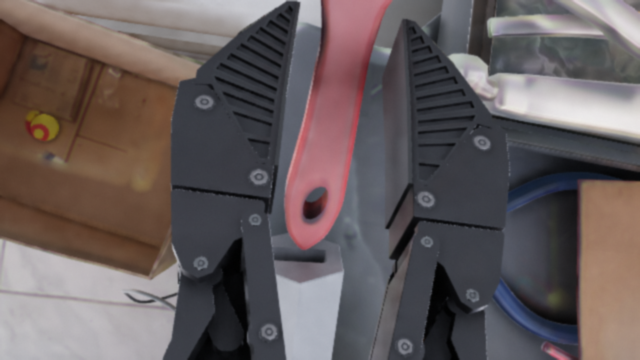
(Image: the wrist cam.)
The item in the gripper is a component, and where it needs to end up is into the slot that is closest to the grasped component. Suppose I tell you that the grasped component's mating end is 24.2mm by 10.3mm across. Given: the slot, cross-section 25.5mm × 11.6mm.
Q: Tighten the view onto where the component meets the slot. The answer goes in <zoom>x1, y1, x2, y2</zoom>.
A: <zoom>190, 50, 440, 300</zoom>
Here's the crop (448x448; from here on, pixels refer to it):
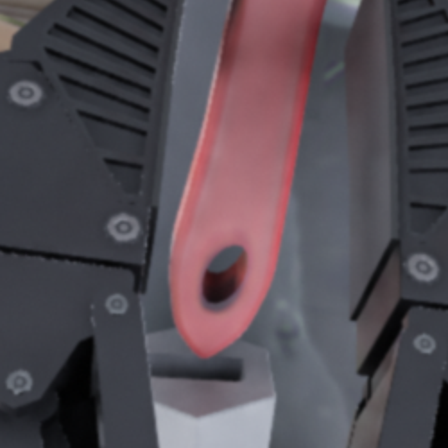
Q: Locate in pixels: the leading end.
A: (203, 347)
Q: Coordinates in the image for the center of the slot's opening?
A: (194, 367)
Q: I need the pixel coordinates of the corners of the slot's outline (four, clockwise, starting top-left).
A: (145, 352), (243, 358), (246, 382), (143, 376)
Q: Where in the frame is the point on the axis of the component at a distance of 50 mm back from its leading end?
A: (237, 192)
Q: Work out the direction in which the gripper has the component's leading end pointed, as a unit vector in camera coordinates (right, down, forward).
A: [-0.17, 0.75, 0.64]
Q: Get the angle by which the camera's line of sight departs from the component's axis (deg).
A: 43°
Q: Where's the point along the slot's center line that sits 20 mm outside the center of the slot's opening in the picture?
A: (202, 296)
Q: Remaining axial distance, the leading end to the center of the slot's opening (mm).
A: 5.8 mm
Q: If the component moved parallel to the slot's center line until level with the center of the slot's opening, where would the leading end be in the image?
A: (201, 366)
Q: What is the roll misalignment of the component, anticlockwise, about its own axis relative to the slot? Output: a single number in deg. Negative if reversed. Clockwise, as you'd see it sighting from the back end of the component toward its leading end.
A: -2
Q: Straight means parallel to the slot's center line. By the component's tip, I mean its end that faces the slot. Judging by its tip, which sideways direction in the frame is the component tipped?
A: Left
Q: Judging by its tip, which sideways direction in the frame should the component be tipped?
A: Right
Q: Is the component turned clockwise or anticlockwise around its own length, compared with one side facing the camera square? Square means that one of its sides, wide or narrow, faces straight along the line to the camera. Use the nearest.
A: anticlockwise
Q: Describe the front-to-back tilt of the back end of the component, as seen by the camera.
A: Leaning toward the camera
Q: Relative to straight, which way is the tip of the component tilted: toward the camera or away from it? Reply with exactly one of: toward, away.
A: away
